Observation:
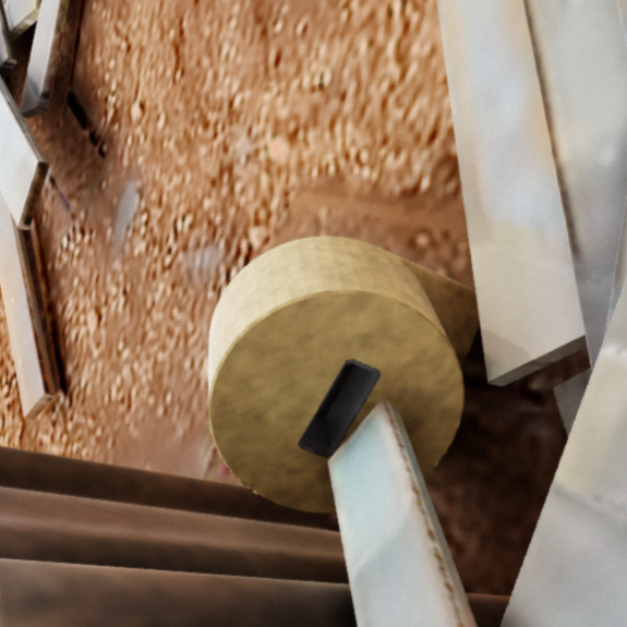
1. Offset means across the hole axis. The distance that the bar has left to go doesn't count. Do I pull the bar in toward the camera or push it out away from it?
Pull it in toward the camera, 5.6 mm.
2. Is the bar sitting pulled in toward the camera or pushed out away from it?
Pushed out away from the camera, 5.6 mm.
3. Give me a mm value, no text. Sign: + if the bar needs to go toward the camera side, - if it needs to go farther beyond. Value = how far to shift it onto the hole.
5.6
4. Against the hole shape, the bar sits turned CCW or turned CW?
CW
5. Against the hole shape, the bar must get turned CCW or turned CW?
CCW
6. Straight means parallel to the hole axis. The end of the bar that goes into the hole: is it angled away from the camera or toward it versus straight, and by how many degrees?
Away from the camera, 5°
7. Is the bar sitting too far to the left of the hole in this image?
No
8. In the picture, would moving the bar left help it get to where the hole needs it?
Yes
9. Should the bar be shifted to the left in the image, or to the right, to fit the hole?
It should be shifted to the left.
